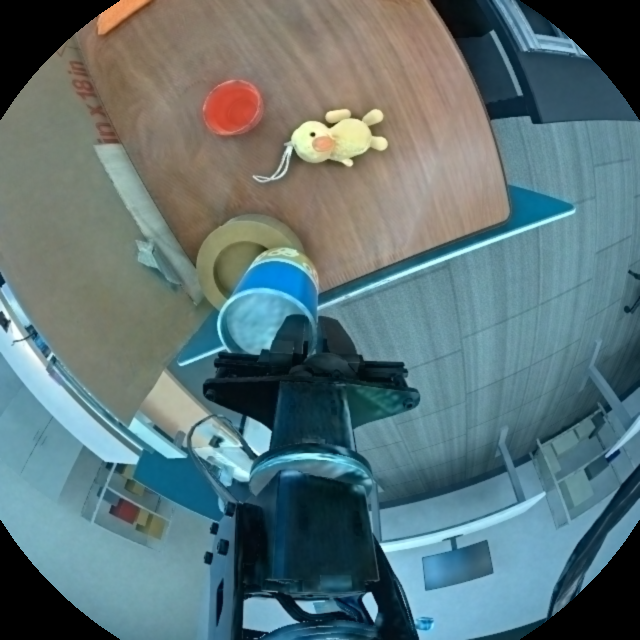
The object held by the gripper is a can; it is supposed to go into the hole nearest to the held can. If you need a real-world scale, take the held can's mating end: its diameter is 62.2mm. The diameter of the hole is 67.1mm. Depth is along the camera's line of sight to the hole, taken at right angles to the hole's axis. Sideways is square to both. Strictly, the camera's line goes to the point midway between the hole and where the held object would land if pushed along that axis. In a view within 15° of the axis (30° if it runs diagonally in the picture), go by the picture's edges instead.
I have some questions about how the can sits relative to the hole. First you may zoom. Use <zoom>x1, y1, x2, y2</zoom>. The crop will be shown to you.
<zoom>140, 130, 410, 400</zoom>
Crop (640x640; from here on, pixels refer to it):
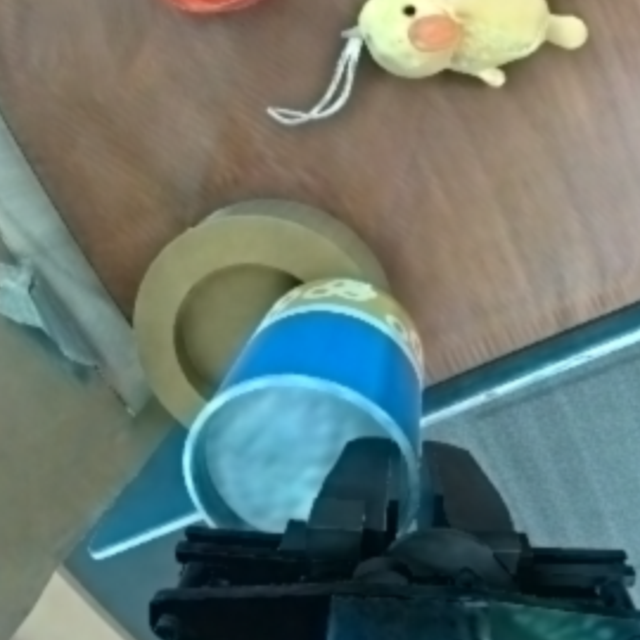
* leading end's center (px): (339,357)
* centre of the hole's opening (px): (254,347)
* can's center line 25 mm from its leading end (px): (328,390)
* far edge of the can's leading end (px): (306,420)
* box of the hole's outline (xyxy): [173, 263, 341, 423]
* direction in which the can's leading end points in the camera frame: [0.02, -0.56, 0.83]
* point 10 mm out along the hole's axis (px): (247,359)
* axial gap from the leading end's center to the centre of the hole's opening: 2.7 mm
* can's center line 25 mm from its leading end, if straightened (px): (328,390)
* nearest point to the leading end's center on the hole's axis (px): (252,350)
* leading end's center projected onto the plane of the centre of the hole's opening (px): (340,354)
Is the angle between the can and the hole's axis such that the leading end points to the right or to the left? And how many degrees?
0°
